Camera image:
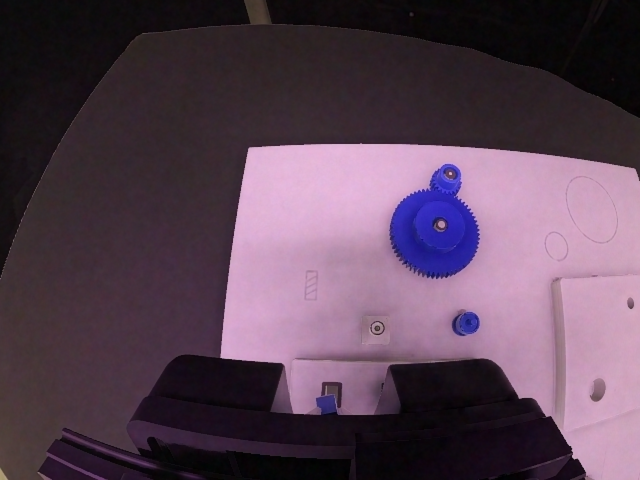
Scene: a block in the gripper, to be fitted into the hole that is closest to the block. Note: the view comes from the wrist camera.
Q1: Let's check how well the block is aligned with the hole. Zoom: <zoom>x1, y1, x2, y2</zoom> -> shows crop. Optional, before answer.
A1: <zoom>280, 360, 380, 460</zoom>
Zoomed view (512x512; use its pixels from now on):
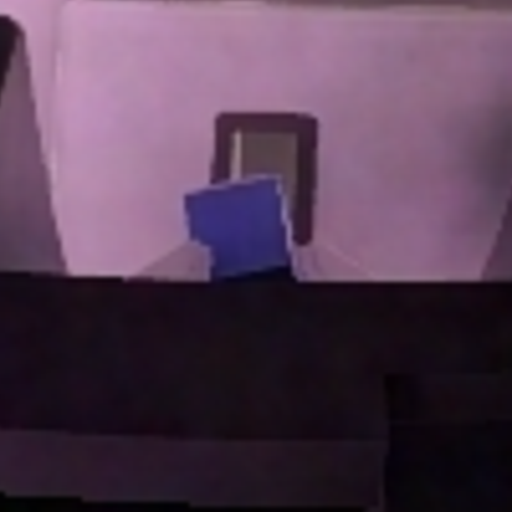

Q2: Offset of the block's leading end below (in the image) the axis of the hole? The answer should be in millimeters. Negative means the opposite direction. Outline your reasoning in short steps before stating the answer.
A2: Leading end at [251, 260], hole at [261, 212]
Gap along the axis ≈ 17.9 mm
Pushed straight in, it lands at [263, 233]
Its miss has a component of 21.2 px down in the image
Scale that way ≈ 8.16 px/mm
Offset = 21.2 / 8.16 = 2.6 mm
Answer: 2.6

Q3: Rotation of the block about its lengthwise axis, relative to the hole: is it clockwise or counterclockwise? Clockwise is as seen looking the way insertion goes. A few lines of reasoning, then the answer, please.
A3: Across its leading end, its midline runs from [220, 266] to [282, 254]
Matched to the hole, that would run from [220, 259] to [282, 261]
So it's rolled about 14° counterclockwise
Answer: counterclockwise

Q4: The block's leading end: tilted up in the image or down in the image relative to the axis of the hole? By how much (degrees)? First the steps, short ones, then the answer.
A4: Leading end at [251, 260]
10 mm back along its center line: [252, 282]
If it were straight, that would be at [243, 278]
The difference has a component of 4.3 px down in the image
At about 9.39 px/mm, that's 4.3 / 9.39 = 0.5 mm
Its tail end leans asin(0.5 / 10) = 3° that way, so its leading end points up in the image
Answer: up, 3°

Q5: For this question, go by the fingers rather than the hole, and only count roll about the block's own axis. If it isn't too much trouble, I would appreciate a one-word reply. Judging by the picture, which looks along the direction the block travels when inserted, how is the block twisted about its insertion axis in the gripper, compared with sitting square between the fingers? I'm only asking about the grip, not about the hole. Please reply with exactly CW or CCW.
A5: CCW

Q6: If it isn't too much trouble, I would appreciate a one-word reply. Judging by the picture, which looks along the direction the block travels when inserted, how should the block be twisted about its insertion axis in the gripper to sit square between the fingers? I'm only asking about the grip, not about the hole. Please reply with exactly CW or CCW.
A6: CW
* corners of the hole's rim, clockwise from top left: [233, 130], [298, 133], [290, 292], [225, 289]
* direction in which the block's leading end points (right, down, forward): [0.02, 0.30, 0.95]
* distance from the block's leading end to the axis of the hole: 2.6 mm
